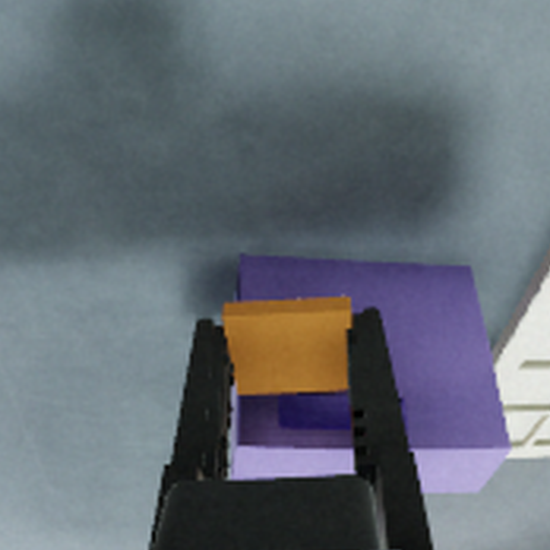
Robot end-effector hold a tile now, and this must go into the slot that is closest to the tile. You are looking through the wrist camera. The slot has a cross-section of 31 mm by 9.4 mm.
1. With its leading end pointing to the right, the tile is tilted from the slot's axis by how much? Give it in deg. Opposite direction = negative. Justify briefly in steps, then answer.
Leading end at (294,385)
20 mm back along its center line: (288,327)
If it were straight, that would be at (307,334)
The difference has a component of 20.5 px to the left
At about 4.82 px/mm, that's 20.5 / 4.82 = 4.3 mm
Its tail end leans asin(4.3 / 20) = 12° that way, so its leading end points to the right
Final answer: 12
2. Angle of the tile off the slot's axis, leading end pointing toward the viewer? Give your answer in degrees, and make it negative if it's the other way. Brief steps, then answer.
Leading end at (294,385)
20 mm back along its center line: (288,327)
If it were straight, that would be at (307,334)
The difference has a component of 3.5 px away from the viewer
At about 3.88 px/mm, that's 3.5 / 3.88 = 0.9 mm
Its tail end leans asin(0.9 / 20) = 3° that way, so its leading end points toward the viewer
Final answer: 3
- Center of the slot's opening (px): (343,412)
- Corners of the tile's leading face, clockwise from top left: (238,379), (352,374), (353,390), (237,395)
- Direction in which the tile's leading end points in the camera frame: [0.10, 0.78, 0.61]
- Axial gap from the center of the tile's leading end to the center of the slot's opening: 8.5 mm
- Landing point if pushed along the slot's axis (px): (290,404)
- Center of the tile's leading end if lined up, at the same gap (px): (350,394)
